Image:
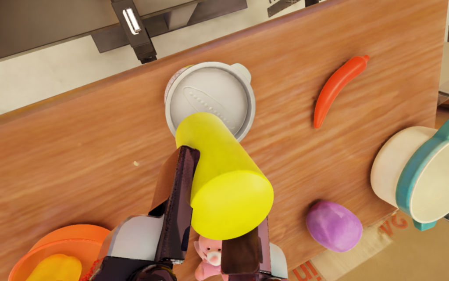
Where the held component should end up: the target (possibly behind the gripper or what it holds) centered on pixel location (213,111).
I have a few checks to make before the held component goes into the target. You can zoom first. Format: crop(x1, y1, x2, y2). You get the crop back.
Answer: crop(50, 0, 300, 250)
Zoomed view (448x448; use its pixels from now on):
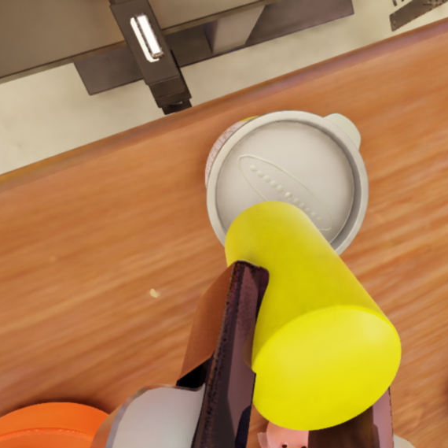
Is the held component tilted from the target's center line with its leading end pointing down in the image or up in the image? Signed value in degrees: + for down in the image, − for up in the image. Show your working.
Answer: Leading end at (271, 244)
50 mm back along its center line: (314, 343)
If it were straight, that would be at (318, 318)
The difference has a component of 25.3 px down in the image
At about 4.28 px/mm, that's 25.3 / 4.28 = 5.9 mm
Its back end leans asin(5.9 / 50) = 7° that way, so its leading end points up in the image
Answer: -7
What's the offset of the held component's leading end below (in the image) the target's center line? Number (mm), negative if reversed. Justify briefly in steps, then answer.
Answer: Leading end at (271, 244), target at (292, 199)
Gap along the axis ≈ 28.1 mm
Pushed straight in, it lands at (258, 223)
Its miss has a component of 22.0 px down in the image
Scale that way ≈ 2.49 px/mm
Offset = 22.0 / 2.49 = 8.8 mm
Answer: +8.8
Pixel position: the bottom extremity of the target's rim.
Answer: (294, 268)
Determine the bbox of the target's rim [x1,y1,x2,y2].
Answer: [216, 120, 361, 268]
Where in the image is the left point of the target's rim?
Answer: (216, 203)
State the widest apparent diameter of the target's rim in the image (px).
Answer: 150 px
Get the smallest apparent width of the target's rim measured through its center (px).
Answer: 143 px
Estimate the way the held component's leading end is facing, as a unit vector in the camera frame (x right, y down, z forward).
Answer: [-0.27, -0.43, 0.86]
